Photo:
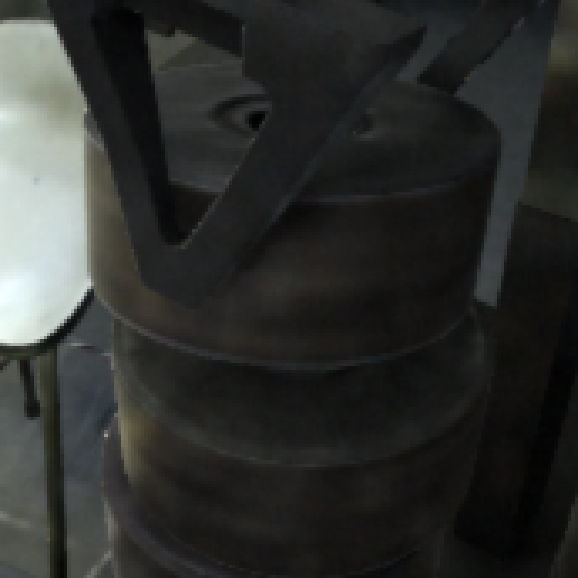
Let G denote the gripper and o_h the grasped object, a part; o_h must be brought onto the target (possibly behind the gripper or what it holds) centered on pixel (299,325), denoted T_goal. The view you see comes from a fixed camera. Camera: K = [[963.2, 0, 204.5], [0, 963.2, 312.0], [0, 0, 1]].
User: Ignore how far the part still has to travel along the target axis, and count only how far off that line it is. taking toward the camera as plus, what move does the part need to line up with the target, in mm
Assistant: +9.6 mm

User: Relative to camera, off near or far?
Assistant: Far

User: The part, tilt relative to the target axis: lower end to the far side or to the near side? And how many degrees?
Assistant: 8° to the near side

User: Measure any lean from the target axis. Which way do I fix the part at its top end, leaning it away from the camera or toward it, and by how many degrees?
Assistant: Toward the camera, 8°

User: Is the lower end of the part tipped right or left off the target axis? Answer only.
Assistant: Left
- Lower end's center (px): (278, 267)
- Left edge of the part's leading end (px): (91, 255)
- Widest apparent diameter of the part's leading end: 384 px
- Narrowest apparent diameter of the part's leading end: 174 px
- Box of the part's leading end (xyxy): [89, 195, 472, 370]
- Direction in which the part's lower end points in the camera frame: [-0.03, 0.87, 0.49]
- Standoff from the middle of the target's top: 11.0 mm
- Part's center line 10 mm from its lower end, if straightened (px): (279, 235)
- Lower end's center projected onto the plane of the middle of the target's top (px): (278, 302)
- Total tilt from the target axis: 9°
